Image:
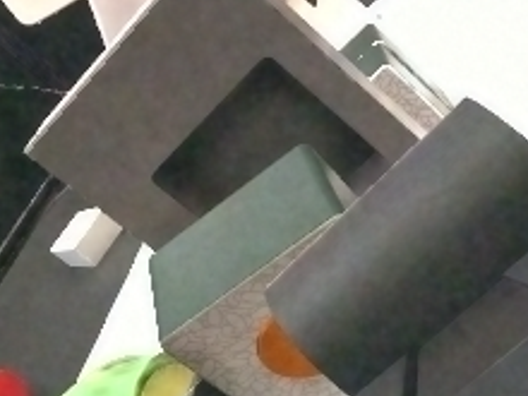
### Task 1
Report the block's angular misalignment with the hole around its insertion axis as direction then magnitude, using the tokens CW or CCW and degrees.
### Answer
CW 9.5
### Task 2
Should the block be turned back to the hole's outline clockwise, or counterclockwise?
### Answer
counterclockwise
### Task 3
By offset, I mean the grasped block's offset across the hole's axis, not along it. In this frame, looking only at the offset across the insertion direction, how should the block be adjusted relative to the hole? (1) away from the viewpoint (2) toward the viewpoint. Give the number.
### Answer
2
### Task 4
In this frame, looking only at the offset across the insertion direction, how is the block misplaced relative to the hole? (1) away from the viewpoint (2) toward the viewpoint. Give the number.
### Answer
1
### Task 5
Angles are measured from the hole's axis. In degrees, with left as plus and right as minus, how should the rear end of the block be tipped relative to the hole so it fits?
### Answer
+10.8°
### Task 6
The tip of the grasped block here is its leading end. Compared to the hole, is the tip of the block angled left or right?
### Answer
Left.
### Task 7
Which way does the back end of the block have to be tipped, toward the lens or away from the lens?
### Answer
Toward the lens
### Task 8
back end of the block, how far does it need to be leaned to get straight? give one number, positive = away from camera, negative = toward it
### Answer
-10.8°
